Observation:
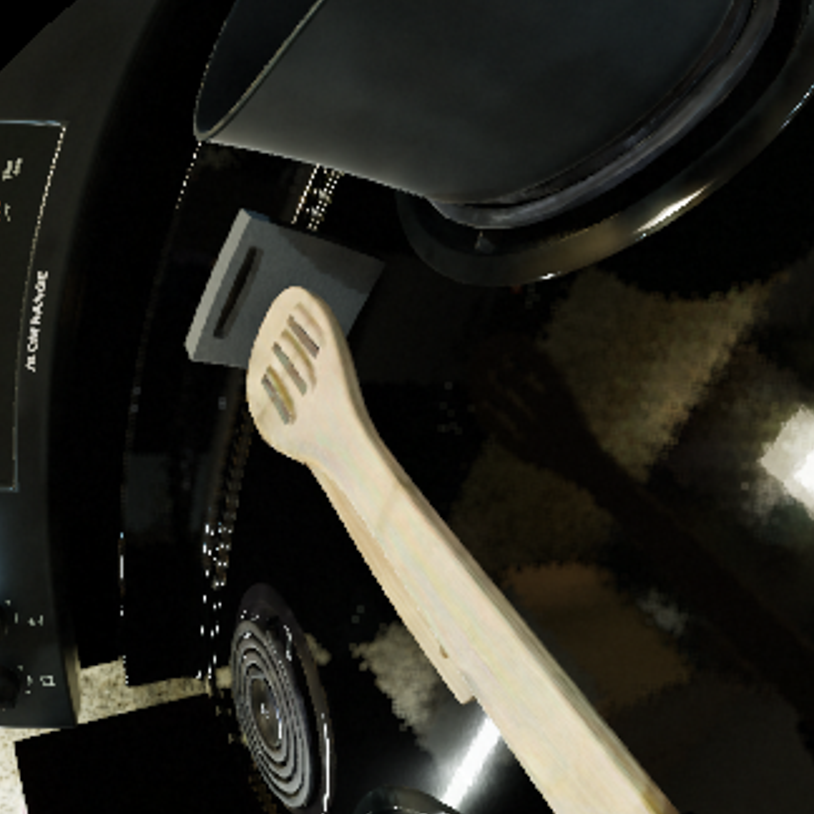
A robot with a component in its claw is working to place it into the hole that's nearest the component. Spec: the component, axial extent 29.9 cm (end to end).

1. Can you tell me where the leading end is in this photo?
[266, 326]
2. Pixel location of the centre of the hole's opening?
[238, 294]
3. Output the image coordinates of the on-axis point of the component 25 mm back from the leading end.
[279, 348]
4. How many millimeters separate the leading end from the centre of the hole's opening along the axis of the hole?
Unclear from this far: about 11 to 42 mm. A closer look would help.
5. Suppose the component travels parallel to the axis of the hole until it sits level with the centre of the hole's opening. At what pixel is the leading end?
[252, 306]
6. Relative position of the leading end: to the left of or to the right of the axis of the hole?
right
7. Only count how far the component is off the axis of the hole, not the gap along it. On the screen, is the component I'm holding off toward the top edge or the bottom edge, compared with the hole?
bottom
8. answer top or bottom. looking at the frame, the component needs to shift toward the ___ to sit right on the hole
top
